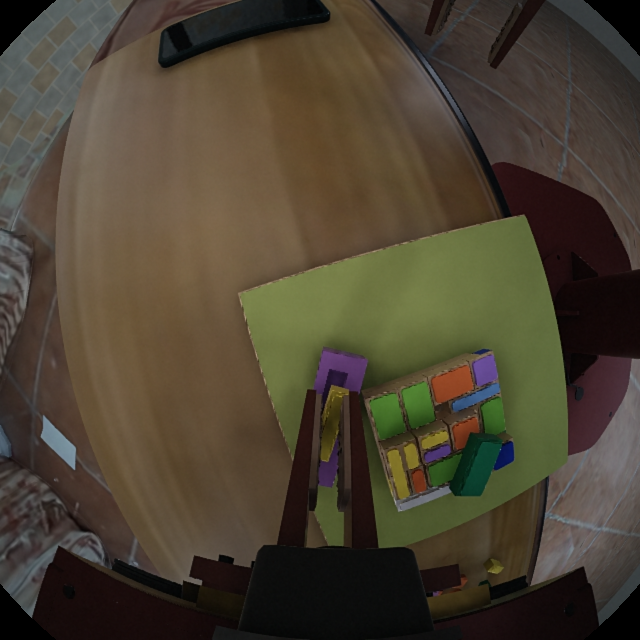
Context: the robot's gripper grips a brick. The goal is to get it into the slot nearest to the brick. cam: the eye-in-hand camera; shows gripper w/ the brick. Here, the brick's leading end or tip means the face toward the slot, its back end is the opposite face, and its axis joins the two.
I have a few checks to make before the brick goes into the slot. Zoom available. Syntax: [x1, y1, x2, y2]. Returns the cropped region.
[260, 330, 420, 490]
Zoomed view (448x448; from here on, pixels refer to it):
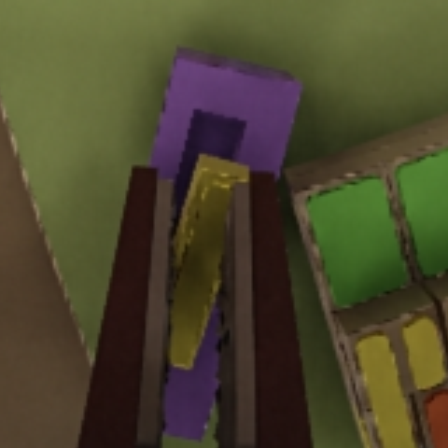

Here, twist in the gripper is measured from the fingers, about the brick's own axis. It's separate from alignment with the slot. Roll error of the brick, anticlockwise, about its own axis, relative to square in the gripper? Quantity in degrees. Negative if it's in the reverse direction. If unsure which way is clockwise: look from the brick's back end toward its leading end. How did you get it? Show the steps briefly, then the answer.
Across its leading end, its midline runs from (171, 246) to (219, 258)
Square in the fingers, that would run from (170, 251) to (220, 253)
So it's rolled about 13° clockwise
Final answer: -13

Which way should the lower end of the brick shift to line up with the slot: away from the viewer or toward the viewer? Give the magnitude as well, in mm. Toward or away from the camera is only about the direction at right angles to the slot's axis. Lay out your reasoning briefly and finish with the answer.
Leading end at (195, 252), slot at (196, 210)
Gap along the axis ≈ 6.0 mm
Pushed straight in, it lands at (194, 240)
Its miss has a component of 30.3 px away from the viewer
Scale that way ≈ 5.72 px/mm
Offset = 30.3 / 5.72 = 5.3 mm
Final answer: 5.3 mm toward

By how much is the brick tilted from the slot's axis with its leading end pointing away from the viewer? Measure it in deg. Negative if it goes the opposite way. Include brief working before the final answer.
Leading end at (195, 252)
10 mm back along its center line: (196, 275)
If it were straight, that would be at (196, 274)
The difference has a component of 1.2 px away from the viewer
At about 6.26 px/mm, that's 1.2 / 6.26 = 0.2 mm
Its back end leans asin(0.2 / 10) = 1° that way, so its leading end points toward the viewer
Final answer: -1

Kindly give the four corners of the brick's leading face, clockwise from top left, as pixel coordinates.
(200, 153), (248, 166), (190, 343), (144, 331)

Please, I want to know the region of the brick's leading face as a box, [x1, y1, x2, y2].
[144, 153, 248, 343]

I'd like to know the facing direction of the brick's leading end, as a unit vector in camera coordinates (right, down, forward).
[0.02, 0.00, 1.00]

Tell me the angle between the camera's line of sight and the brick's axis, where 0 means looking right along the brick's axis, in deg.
20
